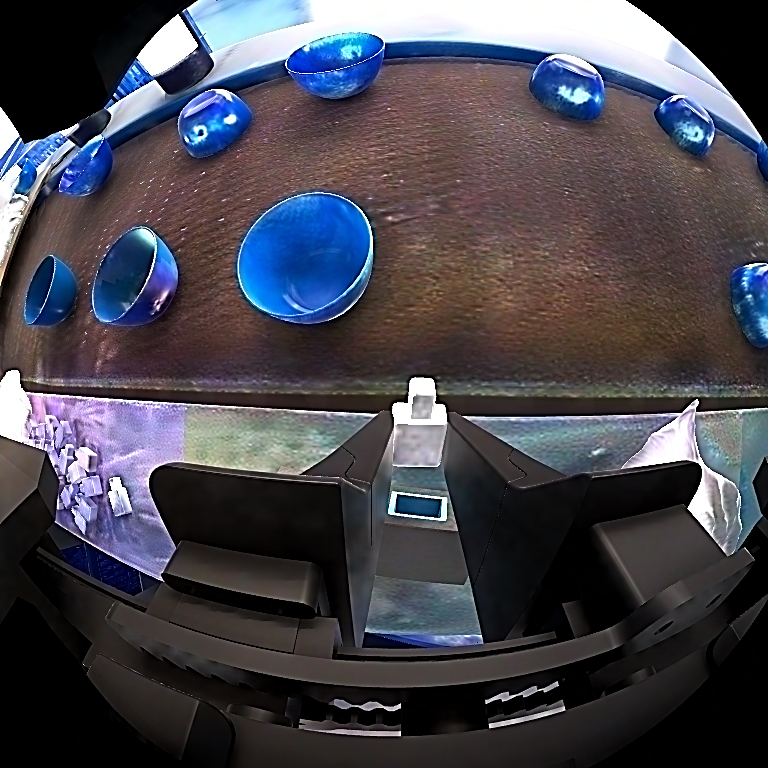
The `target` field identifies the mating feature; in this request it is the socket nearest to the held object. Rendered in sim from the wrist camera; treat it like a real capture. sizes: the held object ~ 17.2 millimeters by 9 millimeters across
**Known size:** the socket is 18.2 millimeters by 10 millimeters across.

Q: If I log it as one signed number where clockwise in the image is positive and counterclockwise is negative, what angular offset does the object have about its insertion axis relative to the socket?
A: -7°

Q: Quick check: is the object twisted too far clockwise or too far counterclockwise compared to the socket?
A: counterclockwise

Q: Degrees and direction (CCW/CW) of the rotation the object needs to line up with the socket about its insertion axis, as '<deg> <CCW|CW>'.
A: 7 CW

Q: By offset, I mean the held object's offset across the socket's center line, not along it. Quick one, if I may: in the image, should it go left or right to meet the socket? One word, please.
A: right

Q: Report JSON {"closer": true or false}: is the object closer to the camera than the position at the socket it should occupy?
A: {"closer": false}

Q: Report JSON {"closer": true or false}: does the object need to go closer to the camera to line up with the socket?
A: {"closer": true}

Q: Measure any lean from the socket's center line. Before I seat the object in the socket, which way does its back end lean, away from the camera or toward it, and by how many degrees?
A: Toward the camera, by 9 degrees.

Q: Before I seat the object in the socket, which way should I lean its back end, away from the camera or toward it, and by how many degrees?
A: Away from the camera, by 9 degrees.
